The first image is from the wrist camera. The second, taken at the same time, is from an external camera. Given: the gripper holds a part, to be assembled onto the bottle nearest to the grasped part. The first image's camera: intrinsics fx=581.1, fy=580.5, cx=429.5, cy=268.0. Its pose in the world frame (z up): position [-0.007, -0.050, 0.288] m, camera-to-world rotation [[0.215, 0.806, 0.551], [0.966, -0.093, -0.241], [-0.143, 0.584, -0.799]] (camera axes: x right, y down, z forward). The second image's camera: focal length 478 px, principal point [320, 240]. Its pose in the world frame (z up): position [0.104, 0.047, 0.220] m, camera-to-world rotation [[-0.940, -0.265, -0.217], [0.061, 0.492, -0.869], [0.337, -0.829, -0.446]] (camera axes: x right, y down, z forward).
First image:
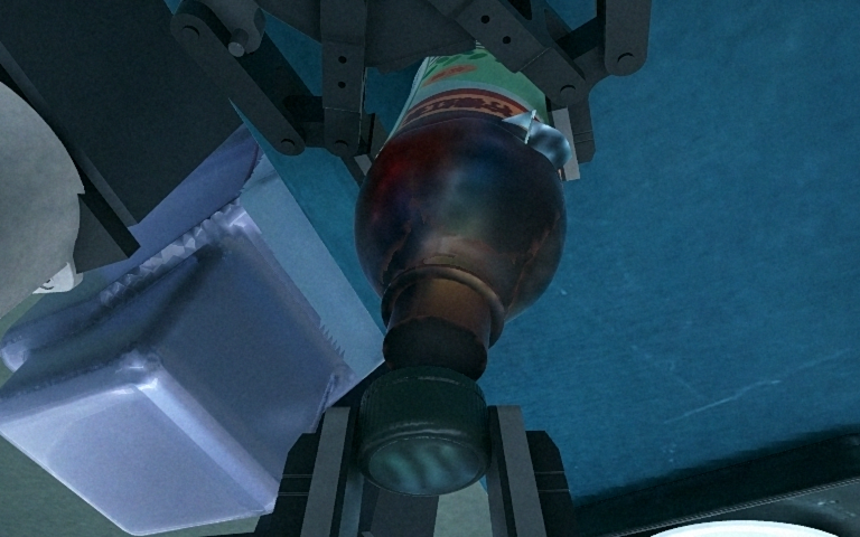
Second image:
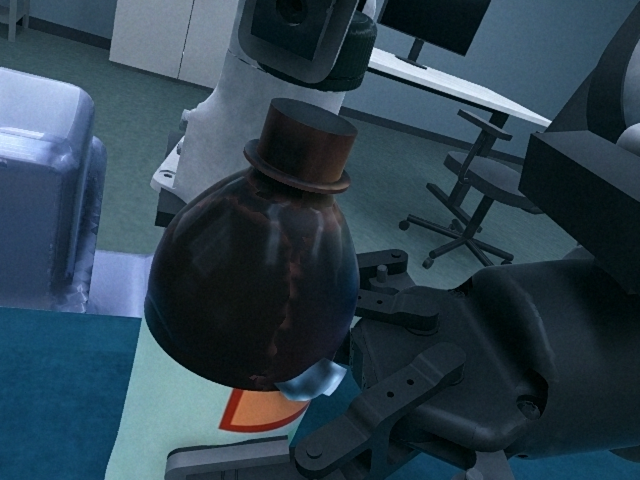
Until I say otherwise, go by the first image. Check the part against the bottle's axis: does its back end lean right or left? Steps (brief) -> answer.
Leading end at [423, 404]
10 mm back along its center line: [424, 443]
If it were straight, that would be at [416, 440]
The difference has a component of 7.8 px right
At about 4.63 px/mm, that's 7.8 / 4.63 = 1.7 mm
Its back end leans asin(1.7 / 10) = 10° that way, so its leading end points left
Final answer: right
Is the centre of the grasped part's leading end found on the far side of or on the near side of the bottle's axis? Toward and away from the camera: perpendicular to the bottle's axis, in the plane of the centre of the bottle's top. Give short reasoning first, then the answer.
The first image: leading end at [423, 404], bottle at [434, 355]
The second image: leading end at [309, 70], bottle at [315, 115]
Let g be the gap along the axis, d the offset away from the first image's camera, and s the offset to the right in the first image
s ≈ -0.2 mm
In the first image it looks 11.3 mm out along the axis: 0.71 g + 0.7 d = 11.3
In the second image it looks -5.4 mm across the axis (right is positive): -0.98 d - 0.21 s = -5.4
Solving: g = 10.4 mm, d = 5.6 mm
Final answer: far side
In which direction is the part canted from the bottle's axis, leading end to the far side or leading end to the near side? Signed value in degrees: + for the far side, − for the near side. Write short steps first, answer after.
Leading end at [423, 404]
10 mm back along its center line: [424, 443]
If it were straight, that would be at [416, 440]
The difference has a component of 2.2 px to the far side
At about 2.87 px/mm, that's 2.2 / 2.87 = 0.8 mm
Its back end leans asin(0.8 / 10) = 5° that way, so its leading end points to the near side
Final answer: -5
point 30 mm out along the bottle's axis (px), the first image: [413, 463]
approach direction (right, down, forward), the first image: [0.14, -0.58, 0.80]
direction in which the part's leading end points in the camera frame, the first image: [-0.01, -0.67, 0.74]
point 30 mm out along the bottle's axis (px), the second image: [355, 0]
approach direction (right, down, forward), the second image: [-0.34, 0.83, 0.45]
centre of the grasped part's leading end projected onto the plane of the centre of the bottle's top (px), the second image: [297, 107]
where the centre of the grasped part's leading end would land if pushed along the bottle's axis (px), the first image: [430, 371]
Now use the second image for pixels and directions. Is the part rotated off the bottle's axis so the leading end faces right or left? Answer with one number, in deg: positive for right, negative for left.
7
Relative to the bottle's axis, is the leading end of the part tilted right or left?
right
